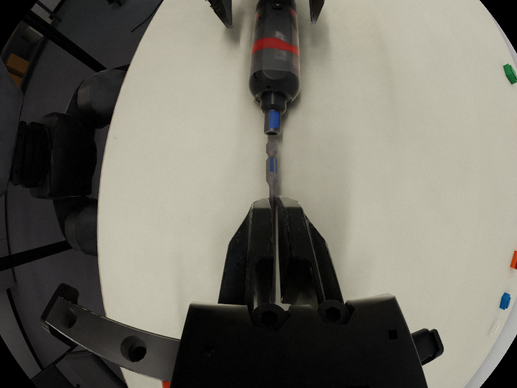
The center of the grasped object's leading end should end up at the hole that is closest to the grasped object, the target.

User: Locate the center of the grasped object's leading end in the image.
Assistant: (271, 143)
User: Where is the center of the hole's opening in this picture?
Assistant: (272, 133)
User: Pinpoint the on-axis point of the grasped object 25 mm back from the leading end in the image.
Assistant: (272, 180)
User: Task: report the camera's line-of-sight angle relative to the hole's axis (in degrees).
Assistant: 74
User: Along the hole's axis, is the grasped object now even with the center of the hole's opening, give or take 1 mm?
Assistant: No
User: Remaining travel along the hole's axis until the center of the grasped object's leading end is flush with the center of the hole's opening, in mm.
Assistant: 6.3 mm
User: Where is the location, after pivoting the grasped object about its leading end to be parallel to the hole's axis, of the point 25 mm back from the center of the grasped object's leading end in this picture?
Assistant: (269, 184)
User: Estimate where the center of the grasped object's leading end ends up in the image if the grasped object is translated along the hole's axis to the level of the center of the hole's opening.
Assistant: (272, 133)
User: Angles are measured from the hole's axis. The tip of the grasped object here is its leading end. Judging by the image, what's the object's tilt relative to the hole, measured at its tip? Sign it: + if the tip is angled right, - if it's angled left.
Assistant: -3°
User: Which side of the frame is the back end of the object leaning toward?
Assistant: Right
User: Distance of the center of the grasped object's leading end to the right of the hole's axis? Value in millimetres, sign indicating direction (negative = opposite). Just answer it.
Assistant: 0.0
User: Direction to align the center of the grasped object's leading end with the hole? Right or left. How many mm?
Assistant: 0.0 mm
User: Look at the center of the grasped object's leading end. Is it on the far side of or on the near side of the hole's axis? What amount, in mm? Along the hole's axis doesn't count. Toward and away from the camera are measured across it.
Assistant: Unclear from this view: probably between 5.0 mm to the near side and 5.0 mm to the far side. I'd look again from closer, or from another side.
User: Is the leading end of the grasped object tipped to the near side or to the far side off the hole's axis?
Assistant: Far side
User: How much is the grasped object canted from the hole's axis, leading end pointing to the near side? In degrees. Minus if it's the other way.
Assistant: -22
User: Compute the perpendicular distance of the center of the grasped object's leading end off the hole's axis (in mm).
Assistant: 0.6
